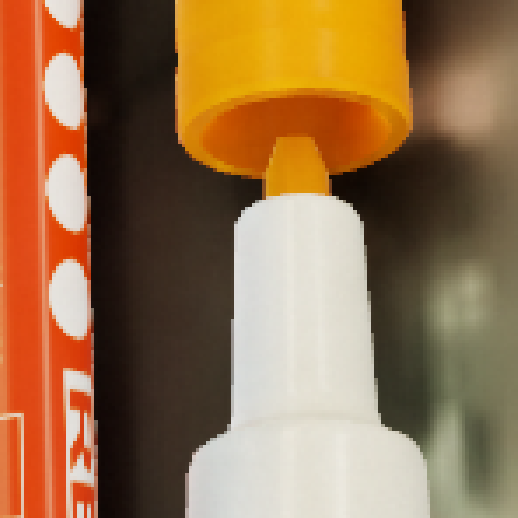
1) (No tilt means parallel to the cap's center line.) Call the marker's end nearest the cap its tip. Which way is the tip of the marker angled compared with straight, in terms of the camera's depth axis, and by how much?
Away from the camera, 3°
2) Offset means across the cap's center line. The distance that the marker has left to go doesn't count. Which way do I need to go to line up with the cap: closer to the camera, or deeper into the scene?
Deeper into the scene.
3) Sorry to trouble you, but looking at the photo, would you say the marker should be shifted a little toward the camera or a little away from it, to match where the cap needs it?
away
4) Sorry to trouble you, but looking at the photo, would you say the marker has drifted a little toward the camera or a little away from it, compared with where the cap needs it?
toward
